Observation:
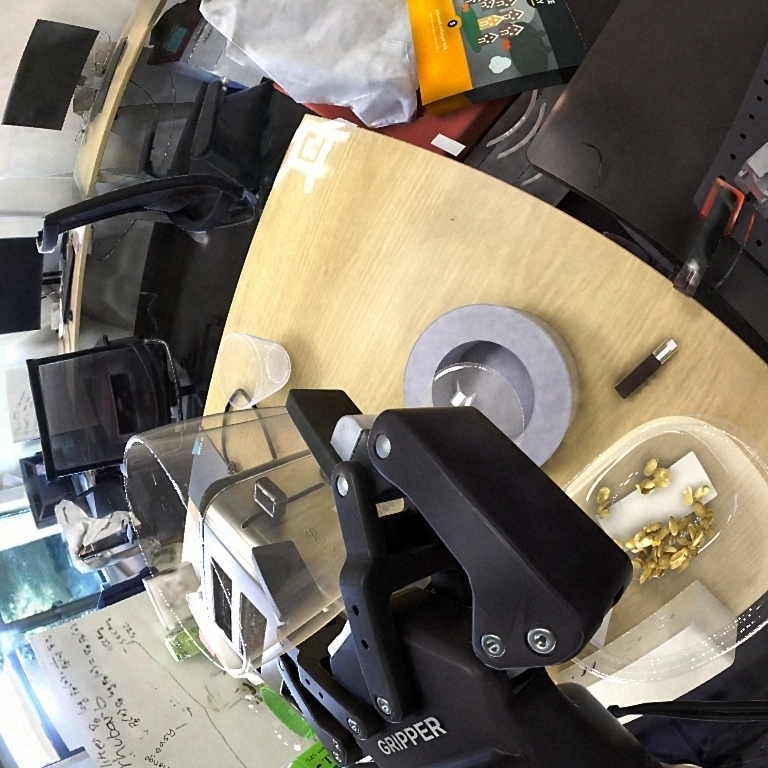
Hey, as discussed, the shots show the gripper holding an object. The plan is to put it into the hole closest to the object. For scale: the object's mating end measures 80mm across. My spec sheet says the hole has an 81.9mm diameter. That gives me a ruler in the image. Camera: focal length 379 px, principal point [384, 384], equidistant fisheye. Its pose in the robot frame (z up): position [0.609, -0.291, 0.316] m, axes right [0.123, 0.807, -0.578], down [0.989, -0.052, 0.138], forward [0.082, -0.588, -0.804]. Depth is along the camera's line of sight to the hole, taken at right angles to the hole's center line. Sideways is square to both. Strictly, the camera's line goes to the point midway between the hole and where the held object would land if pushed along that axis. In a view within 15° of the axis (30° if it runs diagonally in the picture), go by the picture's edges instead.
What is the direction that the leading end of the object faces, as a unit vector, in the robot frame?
[0.00, 0.02, -1.00]
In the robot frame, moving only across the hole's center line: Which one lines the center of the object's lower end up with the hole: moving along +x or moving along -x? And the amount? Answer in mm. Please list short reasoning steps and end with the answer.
Move down in the image ≈ -11.4 mm, along [0.91, 0.41, 0.00]
Move farther from the camera ≈ -6.0 mm, along [0.41, -0.91, 0.00]
x: -11.4 × 0.91 + -6.0 × 0.41 = -12.8 mm
Final answer: -x, 12.8 mm
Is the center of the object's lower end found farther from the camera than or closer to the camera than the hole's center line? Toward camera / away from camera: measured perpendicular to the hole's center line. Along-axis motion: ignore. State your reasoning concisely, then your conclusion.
Leading end at [468, 420], hole at [480, 396]
Gap along the axis ≈ 23.5 mm
Pushed straight in, it lands at [481, 413]
Its miss has a component of 7.4 px farther from the camera
Scale that way ≈ 1.24 px/mm
Offset = 7.4 / 1.24 = 6.0 mm
Final answer: farther
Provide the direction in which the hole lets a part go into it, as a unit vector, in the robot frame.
[0.00, 0.00, -1.00]
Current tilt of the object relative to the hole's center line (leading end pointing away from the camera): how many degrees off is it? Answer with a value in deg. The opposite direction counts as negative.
-1
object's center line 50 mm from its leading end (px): [433, 439]
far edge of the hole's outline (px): [438, 419]
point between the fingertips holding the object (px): [277, 468]
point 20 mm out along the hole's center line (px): [470, 401]
